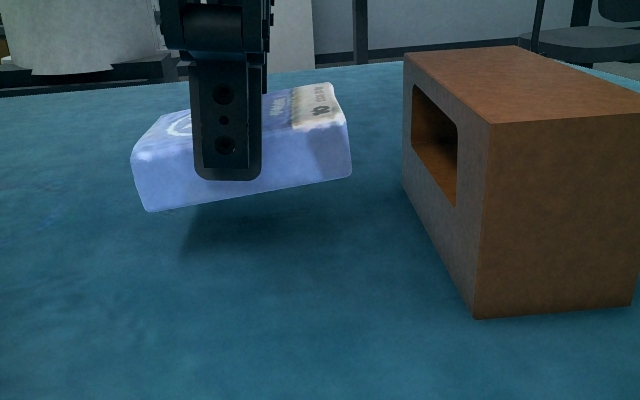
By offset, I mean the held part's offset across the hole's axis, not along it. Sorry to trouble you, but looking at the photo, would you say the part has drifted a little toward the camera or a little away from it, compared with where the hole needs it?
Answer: away
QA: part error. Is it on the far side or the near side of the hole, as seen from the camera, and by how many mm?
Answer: Far side, 17 mm
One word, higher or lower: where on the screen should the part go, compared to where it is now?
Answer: lower
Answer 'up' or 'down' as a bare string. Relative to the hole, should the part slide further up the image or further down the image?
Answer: down
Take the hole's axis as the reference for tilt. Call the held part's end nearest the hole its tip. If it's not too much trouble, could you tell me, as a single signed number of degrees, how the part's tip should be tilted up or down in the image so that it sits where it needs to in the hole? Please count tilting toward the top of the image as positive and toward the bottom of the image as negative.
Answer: -7°
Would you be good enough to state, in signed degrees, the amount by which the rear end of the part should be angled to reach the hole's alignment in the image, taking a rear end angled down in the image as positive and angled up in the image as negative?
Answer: -7°
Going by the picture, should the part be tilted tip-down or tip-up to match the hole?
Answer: tip-down
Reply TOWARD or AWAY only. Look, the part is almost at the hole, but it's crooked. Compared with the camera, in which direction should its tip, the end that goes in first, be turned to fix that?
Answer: AWAY
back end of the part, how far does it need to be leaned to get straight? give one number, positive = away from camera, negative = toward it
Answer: -3°
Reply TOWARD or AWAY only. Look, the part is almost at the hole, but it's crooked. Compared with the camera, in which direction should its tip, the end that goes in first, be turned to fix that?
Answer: AWAY
